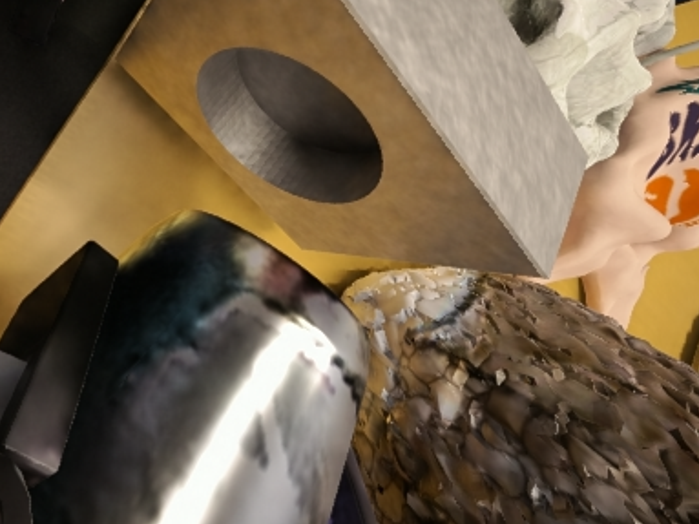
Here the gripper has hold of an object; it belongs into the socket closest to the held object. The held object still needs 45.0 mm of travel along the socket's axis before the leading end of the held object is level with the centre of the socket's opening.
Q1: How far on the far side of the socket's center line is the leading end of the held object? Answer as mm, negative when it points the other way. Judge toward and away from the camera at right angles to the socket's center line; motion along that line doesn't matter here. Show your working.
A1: Leading end at (264, 276), socket at (278, 136)
Gap along the axis ≈ 45.0 mm
Pushed straight in, it lands at (343, 153)
Its miss has a component of 20.4 px towards the camera
Scale that way ≈ 1.79 px/mm
Offset = 20.4 / 1.79 = 11.4 mm
Answer: -11.4

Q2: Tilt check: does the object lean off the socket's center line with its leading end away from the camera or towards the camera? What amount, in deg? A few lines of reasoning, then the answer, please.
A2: If it were straight, the object would be seen about 76° from end-on
It's seen about 77° from end-on
Its back end leans 77 - 76 = 1° away from the camera, so its leading end points towards the camera
Answer: Towards, 1 deg

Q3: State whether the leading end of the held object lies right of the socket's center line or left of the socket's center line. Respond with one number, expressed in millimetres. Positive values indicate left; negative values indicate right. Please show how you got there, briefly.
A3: Leading end at (264, 276), socket at (278, 136)
Gap along the axis ≈ 45.0 mm
Pushed straight in, it lands at (343, 153)
Its miss has a component of 63.3 px right
Scale that way ≈ 3.18 px/mm
Offset = 63.3 / 3.18 = 19.9 mm
Answer: -19.9

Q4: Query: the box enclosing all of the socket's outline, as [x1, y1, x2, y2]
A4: [196, 47, 382, 203]

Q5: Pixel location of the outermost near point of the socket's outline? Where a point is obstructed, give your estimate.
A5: (313, 69)

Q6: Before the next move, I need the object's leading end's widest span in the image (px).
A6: 234 px

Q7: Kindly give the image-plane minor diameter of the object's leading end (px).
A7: 53 px

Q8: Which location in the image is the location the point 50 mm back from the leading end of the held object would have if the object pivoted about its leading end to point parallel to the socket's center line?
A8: (140, 468)
